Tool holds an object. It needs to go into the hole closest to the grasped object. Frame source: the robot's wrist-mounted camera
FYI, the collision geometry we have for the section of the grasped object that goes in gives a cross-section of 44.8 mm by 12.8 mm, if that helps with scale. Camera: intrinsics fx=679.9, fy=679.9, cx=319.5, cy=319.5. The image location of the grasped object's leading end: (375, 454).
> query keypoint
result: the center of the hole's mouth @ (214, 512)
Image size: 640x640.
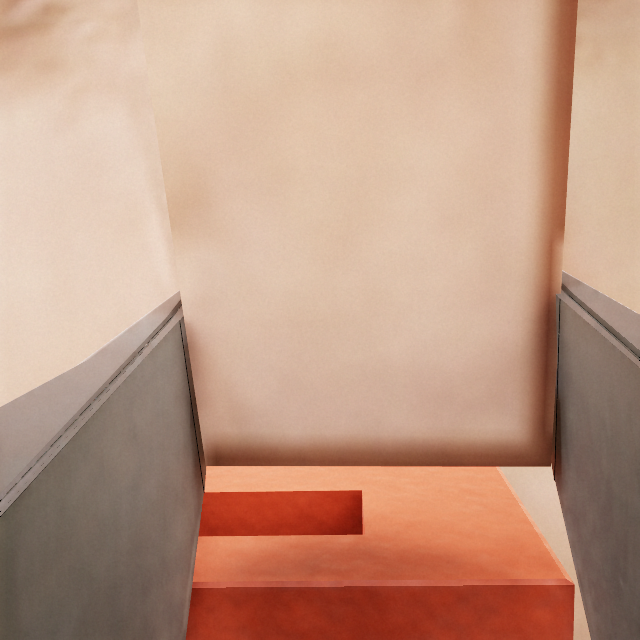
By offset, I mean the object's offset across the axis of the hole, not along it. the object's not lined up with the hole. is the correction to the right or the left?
to the left
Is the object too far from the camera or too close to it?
Too close to the camera, by 21 mm.
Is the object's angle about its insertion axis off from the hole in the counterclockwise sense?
No.
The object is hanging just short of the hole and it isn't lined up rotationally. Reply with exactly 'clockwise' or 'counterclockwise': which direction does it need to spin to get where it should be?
counterclockwise
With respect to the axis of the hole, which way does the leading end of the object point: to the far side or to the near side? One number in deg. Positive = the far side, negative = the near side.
-1.2
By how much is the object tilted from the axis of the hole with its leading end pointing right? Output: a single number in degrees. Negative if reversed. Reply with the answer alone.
1.0
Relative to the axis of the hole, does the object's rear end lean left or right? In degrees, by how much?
Left, 1.0 degrees
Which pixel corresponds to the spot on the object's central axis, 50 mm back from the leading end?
(360, 69)
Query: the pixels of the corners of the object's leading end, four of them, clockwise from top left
(226, 443), (527, 436), (551, 466), (206, 473)
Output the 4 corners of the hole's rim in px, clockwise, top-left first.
(86, 493), (362, 490), (365, 534), (45, 538)
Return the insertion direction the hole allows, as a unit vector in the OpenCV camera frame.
[0.03, 0.99, 0.14]
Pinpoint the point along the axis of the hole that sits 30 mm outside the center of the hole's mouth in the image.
(205, 333)
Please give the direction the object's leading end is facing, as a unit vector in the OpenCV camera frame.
[0.05, 0.99, 0.12]
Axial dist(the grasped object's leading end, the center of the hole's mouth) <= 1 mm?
No
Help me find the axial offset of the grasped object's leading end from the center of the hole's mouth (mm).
16 mm
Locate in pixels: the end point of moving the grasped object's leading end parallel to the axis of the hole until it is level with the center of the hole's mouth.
(376, 565)
